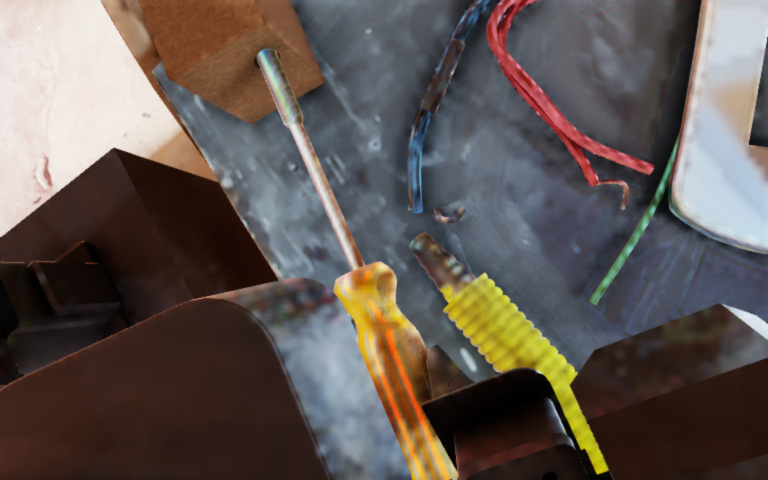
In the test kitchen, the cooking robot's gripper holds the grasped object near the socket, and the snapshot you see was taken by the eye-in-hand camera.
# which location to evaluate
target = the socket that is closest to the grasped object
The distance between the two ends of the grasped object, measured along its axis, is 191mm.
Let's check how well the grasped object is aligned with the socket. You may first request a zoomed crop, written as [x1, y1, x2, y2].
[220, 20, 330, 130]
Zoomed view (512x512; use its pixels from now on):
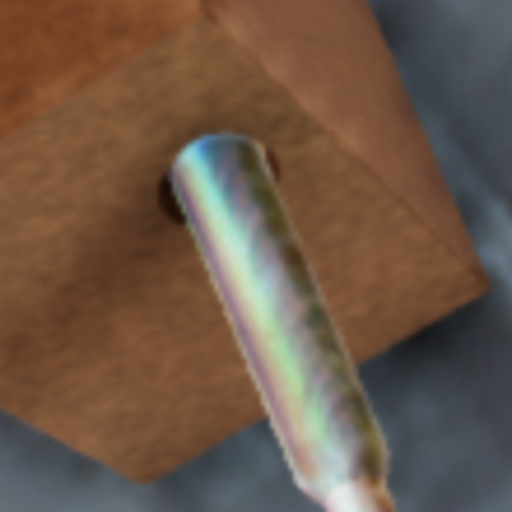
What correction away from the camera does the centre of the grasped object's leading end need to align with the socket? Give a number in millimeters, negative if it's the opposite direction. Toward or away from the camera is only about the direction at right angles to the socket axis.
+6.9
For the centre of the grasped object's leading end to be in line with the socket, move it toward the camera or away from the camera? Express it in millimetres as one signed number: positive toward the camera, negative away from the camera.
-6.9
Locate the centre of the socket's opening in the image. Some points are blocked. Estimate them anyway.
(219, 184)
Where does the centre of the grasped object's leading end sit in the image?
(214, 161)
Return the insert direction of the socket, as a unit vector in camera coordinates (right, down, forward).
[-0.39, -0.91, 0.17]
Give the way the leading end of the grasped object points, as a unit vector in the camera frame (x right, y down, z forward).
[-0.39, -0.91, 0.15]
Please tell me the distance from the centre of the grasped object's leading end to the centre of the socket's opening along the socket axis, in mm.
1.9 mm
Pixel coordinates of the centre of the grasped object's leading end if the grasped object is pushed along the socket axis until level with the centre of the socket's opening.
(206, 142)
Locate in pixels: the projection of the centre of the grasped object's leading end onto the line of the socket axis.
(227, 202)
